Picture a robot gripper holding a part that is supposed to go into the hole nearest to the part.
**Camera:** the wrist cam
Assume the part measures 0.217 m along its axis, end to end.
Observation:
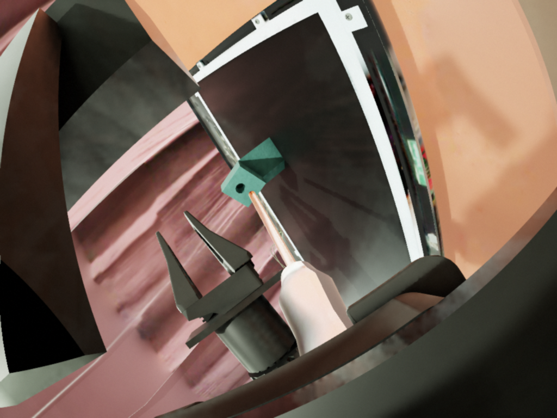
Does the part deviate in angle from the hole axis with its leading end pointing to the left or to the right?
Left
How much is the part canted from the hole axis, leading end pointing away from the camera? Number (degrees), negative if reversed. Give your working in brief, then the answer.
Leading end at [251, 194]
50 mm back along its center line: [266, 224]
If it were straight, that would be at [262, 219]
The difference has a component of 6.3 px further from the camera
At about 1.25 px/mm, that's 6.3 / 1.25 = 5.0 mm
Its rear end leans asin(5.0 / 50) = 6° that way, so its leading end points nearer to the camera
Answer: -6
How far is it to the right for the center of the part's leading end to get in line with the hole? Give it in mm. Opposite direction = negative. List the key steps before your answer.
Leading end at [251, 194], hole at [240, 188]
Gap along the axis ≈ 21.7 mm
Pushed straight in, it lands at [248, 185]
Its miss has a component of 8.2 px to the right
Scale that way ≈ 1.08 px/mm
Offset = 8.2 / 1.08 = 7.6 mm
Answer: -7.6
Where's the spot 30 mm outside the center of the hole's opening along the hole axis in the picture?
[244, 200]
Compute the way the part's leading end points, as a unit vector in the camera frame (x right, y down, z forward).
[-0.29, -0.47, 0.83]
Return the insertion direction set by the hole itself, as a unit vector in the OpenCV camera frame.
[-0.24, -0.40, 0.89]
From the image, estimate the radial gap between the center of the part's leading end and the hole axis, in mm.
7.5
